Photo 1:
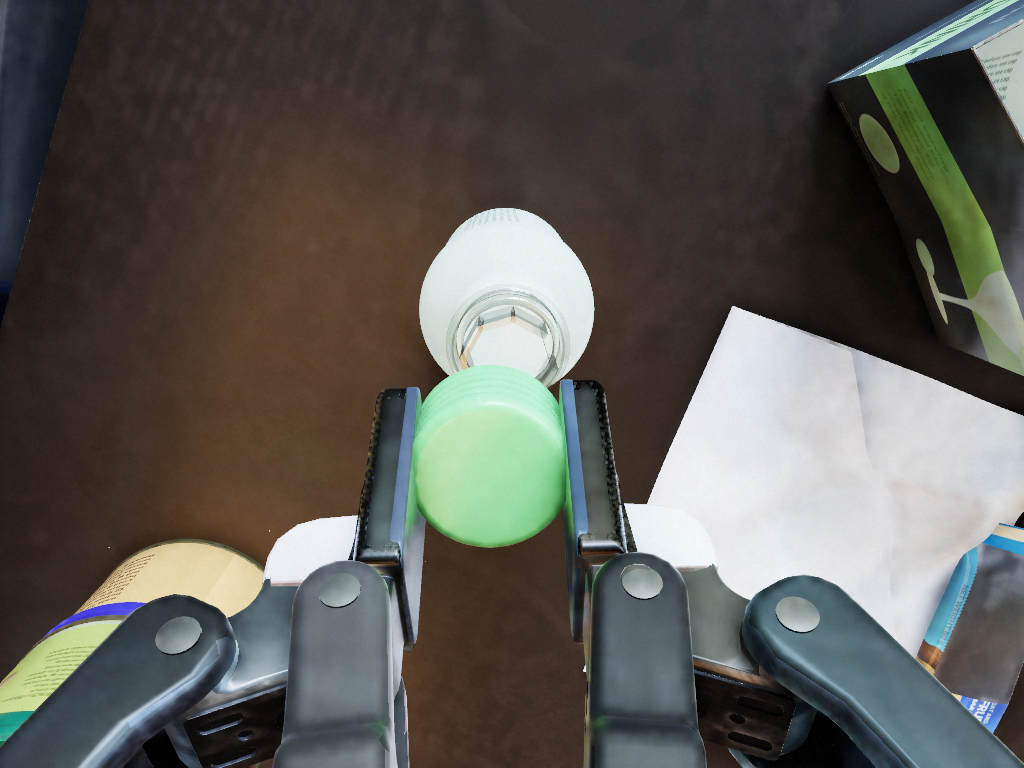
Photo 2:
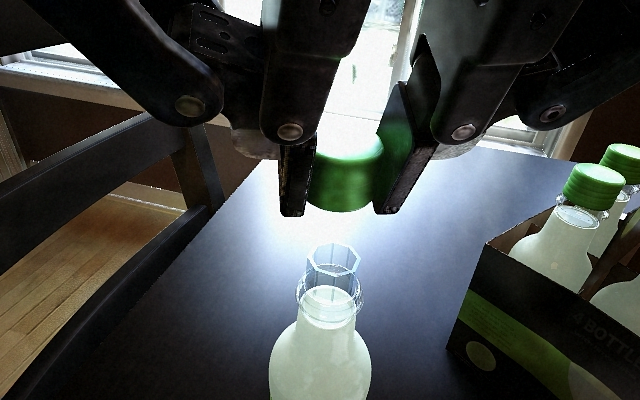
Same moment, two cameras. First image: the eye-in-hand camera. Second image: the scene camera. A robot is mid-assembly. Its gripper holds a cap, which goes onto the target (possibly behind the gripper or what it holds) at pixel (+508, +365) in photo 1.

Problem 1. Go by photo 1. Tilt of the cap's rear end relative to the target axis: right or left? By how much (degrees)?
0 deg

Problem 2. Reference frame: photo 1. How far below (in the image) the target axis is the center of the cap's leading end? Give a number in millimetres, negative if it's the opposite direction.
4

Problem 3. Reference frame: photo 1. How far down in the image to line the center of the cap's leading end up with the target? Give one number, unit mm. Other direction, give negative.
-4

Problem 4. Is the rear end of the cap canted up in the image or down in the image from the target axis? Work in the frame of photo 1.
down

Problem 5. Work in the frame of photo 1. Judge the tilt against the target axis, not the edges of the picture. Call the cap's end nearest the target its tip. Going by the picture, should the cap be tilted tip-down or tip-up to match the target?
tip-down

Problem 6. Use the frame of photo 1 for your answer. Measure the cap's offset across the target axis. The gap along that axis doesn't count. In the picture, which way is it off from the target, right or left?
left
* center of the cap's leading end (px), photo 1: (490, 433)
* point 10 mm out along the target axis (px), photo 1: (509, 376)
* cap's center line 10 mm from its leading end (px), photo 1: (490, 457)
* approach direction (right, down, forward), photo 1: [-0.01, -0.24, 0.97]
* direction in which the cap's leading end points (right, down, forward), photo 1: [-0.01, -0.33, 0.94]
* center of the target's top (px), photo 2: (334, 257)
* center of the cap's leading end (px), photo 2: (336, 187)
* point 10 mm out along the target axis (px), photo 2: (336, 237)
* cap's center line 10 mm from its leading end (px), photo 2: (339, 161)
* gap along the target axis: 34 mm
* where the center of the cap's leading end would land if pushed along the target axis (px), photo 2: (327, 265)
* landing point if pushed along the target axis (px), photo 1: (492, 385)
